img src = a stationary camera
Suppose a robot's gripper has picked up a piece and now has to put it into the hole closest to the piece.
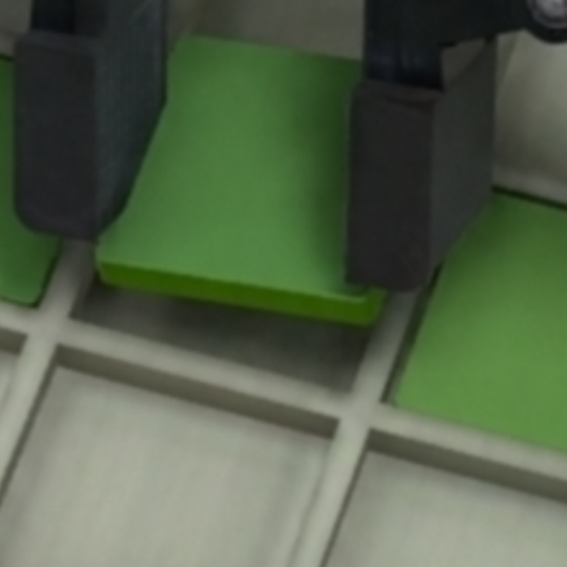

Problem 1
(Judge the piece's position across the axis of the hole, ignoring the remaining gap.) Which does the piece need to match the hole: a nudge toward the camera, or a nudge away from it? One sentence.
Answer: It needs a nudge away from the camera.
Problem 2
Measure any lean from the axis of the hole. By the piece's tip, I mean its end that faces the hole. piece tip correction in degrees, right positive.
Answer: -11
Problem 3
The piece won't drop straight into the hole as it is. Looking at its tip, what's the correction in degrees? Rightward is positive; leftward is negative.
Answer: -11°
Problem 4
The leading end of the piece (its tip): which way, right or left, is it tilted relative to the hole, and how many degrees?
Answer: Right, 11°
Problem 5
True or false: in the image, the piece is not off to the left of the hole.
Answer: True
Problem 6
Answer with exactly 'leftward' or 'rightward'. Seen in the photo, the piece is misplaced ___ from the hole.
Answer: rightward
